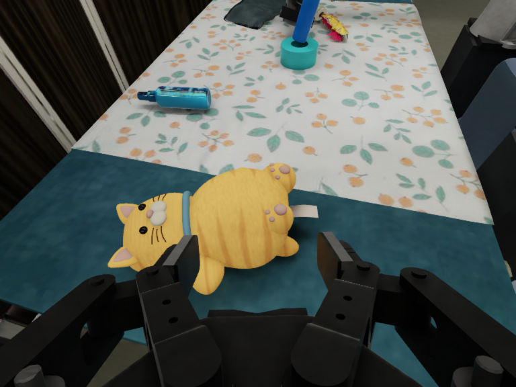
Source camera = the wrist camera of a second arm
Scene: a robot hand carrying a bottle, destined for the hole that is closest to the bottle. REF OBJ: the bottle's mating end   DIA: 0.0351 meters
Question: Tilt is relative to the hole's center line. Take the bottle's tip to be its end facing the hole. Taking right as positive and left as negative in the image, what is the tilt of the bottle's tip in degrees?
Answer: -14°
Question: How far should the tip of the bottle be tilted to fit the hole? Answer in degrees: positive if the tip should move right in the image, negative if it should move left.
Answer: +14°
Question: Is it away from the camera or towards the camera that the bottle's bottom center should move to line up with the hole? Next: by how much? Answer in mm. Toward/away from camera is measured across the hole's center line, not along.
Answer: Hard to tell from this view: probably between 19.0 mm towards and 3.0 mm away. A closer look or another angle would help.
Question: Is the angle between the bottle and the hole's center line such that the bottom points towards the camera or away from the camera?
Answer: towards
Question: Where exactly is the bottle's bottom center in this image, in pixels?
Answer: (298, 40)
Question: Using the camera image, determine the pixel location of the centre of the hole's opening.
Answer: (299, 43)
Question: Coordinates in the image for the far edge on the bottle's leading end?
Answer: (298, 38)
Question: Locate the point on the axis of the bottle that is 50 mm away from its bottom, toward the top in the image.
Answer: (306, 16)
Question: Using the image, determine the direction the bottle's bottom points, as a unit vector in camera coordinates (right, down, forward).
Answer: [-0.23, 0.67, 0.71]
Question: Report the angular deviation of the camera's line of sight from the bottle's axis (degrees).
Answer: 75°
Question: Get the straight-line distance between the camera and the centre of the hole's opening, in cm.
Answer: 73.7 cm
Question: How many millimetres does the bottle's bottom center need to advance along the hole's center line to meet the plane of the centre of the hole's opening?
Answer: 7.1 mm
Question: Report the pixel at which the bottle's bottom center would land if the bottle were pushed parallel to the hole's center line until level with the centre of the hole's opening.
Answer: (298, 43)
